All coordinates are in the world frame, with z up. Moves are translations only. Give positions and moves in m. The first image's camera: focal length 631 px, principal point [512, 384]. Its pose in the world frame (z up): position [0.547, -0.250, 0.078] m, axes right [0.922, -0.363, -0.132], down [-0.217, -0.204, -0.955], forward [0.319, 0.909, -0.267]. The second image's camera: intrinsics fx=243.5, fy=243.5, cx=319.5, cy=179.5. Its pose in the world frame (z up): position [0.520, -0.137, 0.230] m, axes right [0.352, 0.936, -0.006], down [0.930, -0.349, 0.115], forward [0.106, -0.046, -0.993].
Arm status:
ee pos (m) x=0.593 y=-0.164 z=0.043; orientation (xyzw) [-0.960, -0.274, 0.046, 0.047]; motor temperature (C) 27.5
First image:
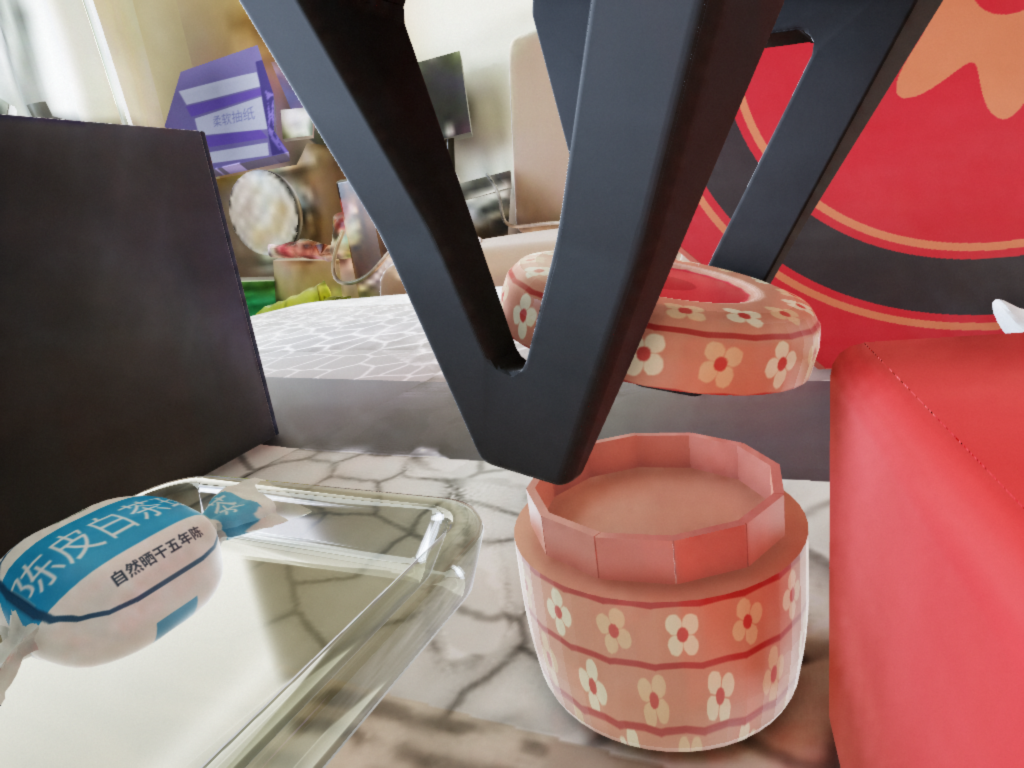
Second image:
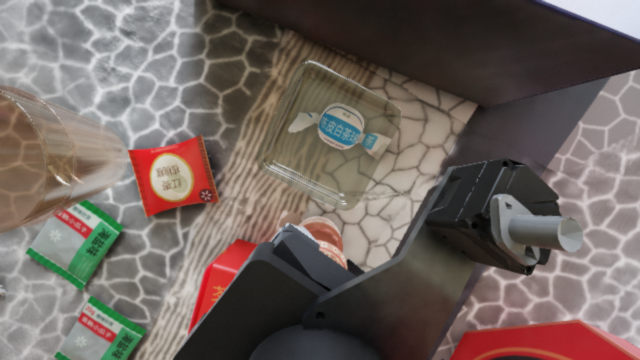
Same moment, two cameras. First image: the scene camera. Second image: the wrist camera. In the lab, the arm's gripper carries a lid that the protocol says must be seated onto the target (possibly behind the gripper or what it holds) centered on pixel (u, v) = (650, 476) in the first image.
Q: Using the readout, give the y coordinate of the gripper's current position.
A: -0.164
